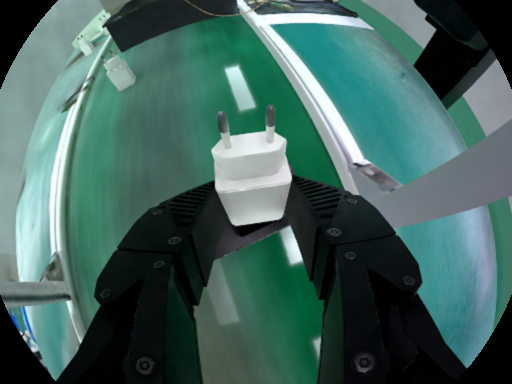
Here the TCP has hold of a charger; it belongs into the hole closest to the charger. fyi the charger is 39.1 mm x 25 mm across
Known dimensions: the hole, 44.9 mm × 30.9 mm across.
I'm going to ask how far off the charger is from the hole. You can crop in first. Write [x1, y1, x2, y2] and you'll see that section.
[190, 70, 370, 250]
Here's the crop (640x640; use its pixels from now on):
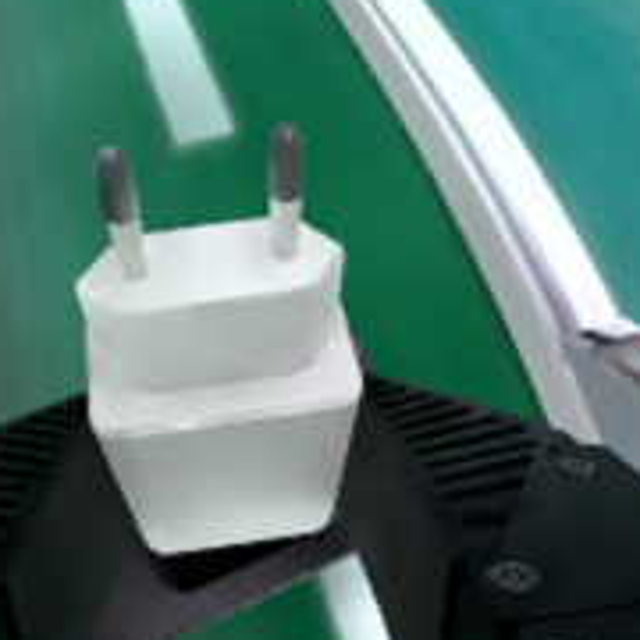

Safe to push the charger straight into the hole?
Not yet. Tilt the charger's back end 12 degrees toward the bottom of the picture, pivoting on its lower end. Turn it 17 degrees anticlockwise, as seen from its back end. Then push it straight in.

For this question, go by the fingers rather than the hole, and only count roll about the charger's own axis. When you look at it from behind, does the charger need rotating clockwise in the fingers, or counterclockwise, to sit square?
clockwise

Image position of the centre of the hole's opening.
[232, 495]

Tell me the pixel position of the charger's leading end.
[233, 490]

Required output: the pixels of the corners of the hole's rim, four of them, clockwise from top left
[112, 476], [292, 393], [355, 513], [169, 602]

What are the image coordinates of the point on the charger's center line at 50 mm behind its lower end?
[219, 354]

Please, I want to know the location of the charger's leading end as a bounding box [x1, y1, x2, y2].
[137, 425, 334, 558]

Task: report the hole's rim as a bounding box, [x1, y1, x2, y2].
[112, 393, 355, 602]

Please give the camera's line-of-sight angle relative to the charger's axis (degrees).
24 degrees

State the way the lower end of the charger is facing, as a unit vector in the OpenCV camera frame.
[0.04, 0.47, 0.88]

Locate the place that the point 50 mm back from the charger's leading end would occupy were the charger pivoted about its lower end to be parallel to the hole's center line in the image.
[223, 422]

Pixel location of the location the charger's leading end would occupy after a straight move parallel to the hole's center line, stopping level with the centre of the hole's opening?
[233, 494]

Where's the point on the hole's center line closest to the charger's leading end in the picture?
[232, 490]

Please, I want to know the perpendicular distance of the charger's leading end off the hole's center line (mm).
0.3 mm
